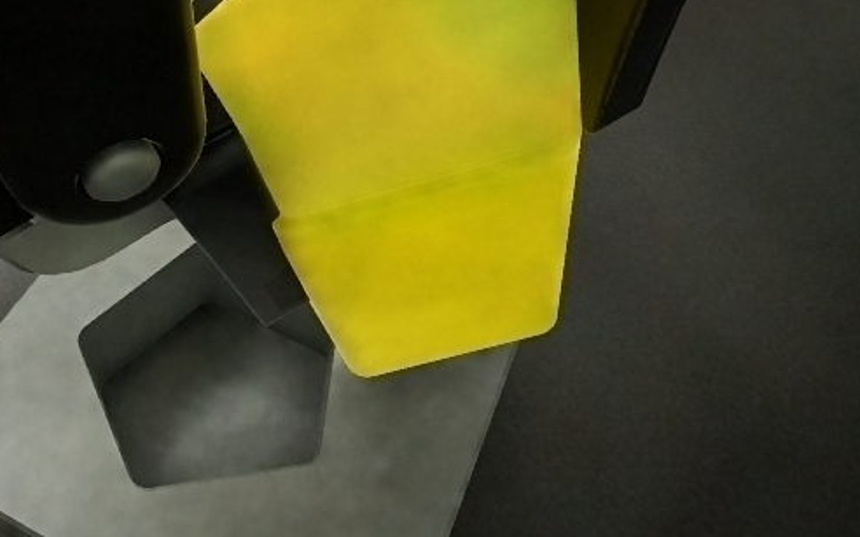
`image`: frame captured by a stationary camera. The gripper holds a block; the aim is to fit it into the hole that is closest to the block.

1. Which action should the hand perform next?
Tilt the block's back end 17 degrees to the right and 6 degrees further from the camera, pivoting on its leading end. Move the block 27 mm to the left and 10 mm nearer to the camera. Then guide it straight in.
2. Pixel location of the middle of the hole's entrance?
(215, 358)
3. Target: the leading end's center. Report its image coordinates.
(421, 239)
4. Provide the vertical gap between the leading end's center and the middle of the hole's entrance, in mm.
29 mm
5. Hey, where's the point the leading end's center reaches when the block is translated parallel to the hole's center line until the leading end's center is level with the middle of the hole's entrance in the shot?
(386, 330)
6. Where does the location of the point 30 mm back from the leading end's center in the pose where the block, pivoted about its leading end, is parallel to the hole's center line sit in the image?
(479, 85)
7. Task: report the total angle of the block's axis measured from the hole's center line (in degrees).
18 degrees
